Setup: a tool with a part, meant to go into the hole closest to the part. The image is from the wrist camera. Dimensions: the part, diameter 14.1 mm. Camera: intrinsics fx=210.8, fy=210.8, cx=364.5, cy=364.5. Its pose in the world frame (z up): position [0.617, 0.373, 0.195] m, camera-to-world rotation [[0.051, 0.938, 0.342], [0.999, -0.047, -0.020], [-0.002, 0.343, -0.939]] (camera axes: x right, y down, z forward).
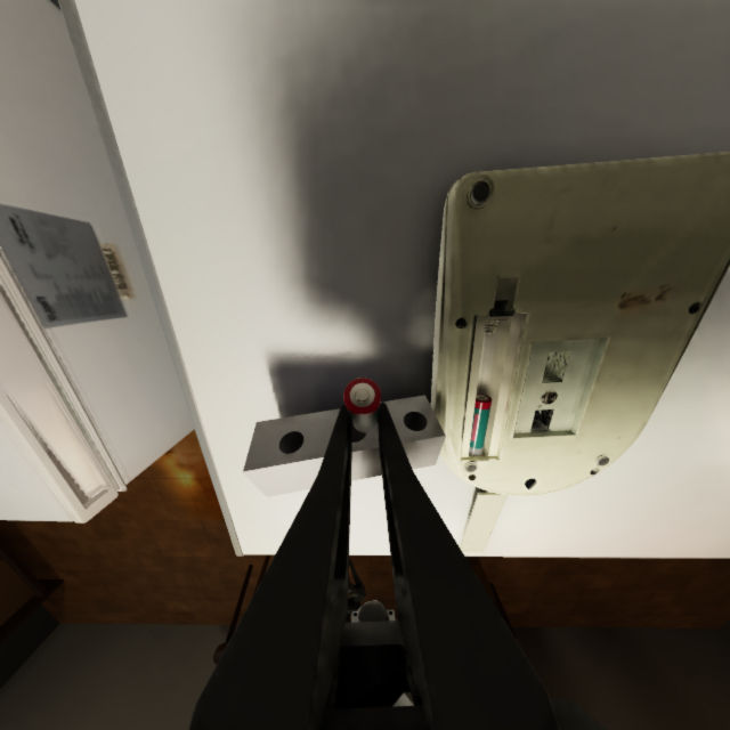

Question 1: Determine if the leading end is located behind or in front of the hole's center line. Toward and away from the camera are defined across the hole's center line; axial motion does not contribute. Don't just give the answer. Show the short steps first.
Leading end at [365, 420], hole at [355, 431]
Gap along the axis ≈ 20.7 mm
Pushed straight in, it lands at [366, 439]
Its miss has a component of 9.6 px toward the viewer
Scale that way ≈ 1.37 px/mm
Offset = 9.6 / 1.37 = 7.0 mm
=> In front
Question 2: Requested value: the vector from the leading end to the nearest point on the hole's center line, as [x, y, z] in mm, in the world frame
[-2.2, -7.6, -5.9]
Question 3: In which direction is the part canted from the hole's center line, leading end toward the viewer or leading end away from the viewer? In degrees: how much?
Away, 24°
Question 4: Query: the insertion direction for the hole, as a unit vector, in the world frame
[0.94, 0.00, -0.35]
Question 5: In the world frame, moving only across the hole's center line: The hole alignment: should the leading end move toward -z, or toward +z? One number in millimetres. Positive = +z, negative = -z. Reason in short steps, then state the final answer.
Move to the right ≈ -6.9 mm, along [-0.04, 0.99, -0.10]
Move away from the viewer ≈ 7.0 mm, along [-0.34, -0.10, -0.93]
z: -6.9 × -0.1 + 7.0 × -0.93 = -5.8 mm
=> -5.8
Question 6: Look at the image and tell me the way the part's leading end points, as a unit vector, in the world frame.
[0.71, -0.02, -0.70]
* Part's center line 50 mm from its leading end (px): [362, 394]
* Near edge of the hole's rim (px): [356, 442]
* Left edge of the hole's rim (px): [343, 432]
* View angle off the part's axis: 11°
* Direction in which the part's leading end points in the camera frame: [0.02, 0.43, 0.90]
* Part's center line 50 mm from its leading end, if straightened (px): [359, 350]
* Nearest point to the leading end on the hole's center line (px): [352, 412]
